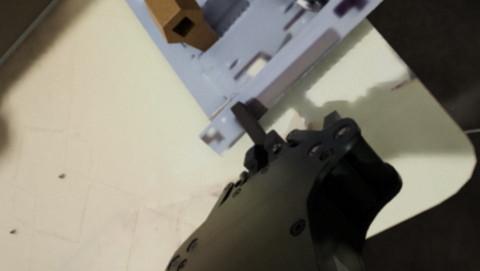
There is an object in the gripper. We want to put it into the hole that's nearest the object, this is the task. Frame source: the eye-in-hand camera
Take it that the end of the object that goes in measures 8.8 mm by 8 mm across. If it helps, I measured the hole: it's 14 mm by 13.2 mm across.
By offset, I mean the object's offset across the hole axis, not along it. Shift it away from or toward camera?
Toward

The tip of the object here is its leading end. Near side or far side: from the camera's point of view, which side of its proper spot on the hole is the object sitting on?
Far side

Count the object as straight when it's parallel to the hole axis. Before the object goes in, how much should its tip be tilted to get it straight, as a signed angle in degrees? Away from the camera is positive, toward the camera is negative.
-8°

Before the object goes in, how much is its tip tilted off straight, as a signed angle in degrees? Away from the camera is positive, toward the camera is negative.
+8°
